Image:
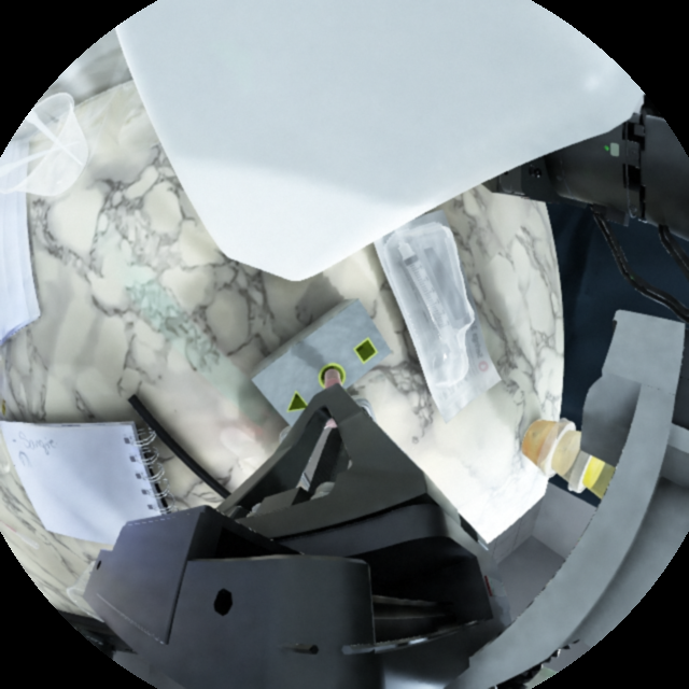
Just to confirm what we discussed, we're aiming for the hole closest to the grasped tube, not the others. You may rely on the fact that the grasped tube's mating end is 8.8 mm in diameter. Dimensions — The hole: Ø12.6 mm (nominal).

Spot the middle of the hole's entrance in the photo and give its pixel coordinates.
(332, 376)

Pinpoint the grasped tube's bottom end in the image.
(332, 375)

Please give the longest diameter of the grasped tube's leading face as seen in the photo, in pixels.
15 px

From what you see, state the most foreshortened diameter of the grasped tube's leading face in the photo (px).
12 px

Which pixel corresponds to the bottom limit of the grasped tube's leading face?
(332, 381)

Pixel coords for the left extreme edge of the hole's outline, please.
(320, 377)

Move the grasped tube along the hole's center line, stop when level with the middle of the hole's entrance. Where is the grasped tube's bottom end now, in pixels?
(330, 374)

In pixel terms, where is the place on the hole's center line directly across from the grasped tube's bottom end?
(333, 378)

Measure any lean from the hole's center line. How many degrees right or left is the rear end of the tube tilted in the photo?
12° left.

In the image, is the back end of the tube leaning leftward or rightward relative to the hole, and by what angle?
Leftward, 12°

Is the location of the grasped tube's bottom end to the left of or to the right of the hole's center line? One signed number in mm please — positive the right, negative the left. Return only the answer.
-0.8

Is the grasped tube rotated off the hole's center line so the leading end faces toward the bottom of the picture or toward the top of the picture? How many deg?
up, 18°

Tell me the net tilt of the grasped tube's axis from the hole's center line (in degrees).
22°
